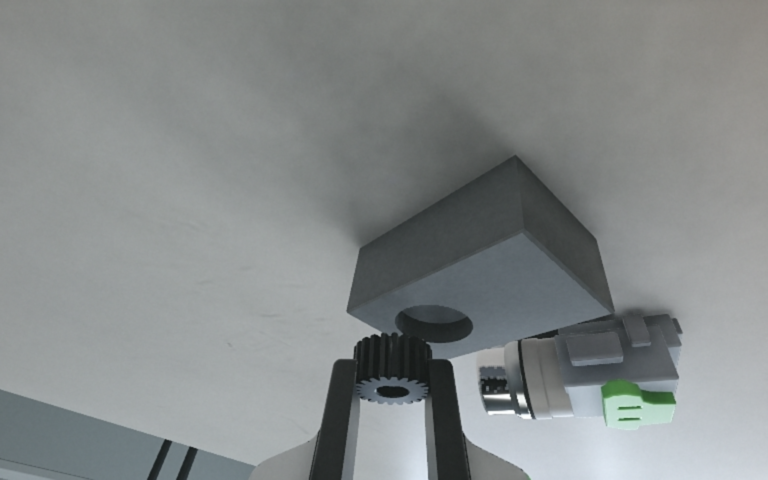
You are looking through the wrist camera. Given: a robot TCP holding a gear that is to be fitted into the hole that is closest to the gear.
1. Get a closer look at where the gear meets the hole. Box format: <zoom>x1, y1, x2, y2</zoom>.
<zoom>250, 190, 540, 480</zoom>
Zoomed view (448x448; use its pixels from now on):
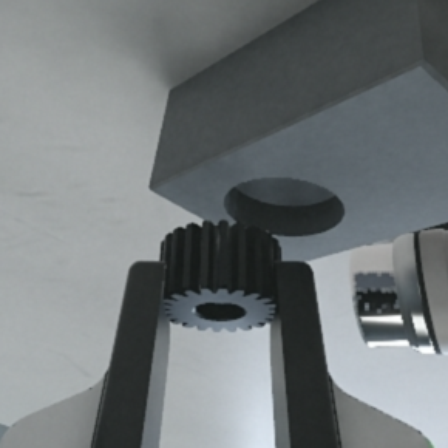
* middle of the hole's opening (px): x=283, y=209
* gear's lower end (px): x=220, y=246
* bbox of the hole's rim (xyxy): [223, 177, 344, 236]
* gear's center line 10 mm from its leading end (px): x=219, y=301
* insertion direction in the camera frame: [0.13, -0.76, 0.63]
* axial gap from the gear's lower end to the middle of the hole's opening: 10.4 mm
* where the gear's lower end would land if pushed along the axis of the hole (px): x=227, y=195
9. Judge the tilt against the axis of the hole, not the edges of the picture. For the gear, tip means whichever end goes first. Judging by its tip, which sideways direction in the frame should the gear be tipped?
Right
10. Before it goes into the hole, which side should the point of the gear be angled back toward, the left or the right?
It should be angled back toward the right.
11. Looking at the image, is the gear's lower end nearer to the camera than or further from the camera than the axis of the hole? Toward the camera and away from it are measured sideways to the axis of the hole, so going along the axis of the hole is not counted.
nearer
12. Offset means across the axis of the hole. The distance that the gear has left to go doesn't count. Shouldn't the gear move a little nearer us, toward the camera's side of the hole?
No
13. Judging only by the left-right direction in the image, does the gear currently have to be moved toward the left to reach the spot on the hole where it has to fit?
No
